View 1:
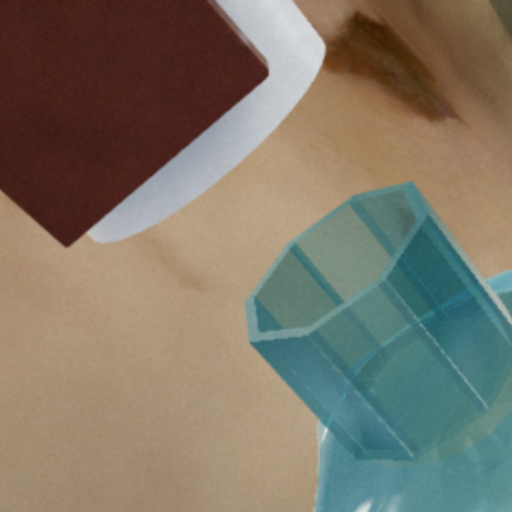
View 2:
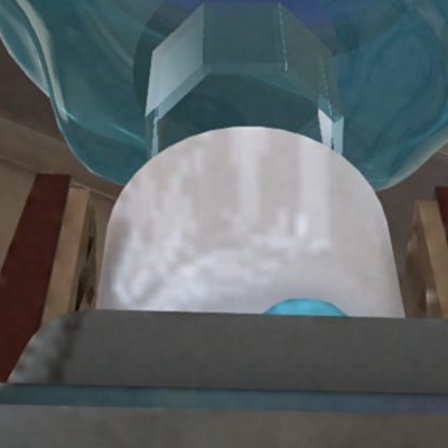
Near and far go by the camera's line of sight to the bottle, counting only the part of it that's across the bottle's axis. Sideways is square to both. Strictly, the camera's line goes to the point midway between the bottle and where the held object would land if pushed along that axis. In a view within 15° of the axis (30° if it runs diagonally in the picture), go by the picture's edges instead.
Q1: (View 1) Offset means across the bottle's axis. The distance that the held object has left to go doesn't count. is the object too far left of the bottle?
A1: yes

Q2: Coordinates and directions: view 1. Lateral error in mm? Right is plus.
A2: -2 mm
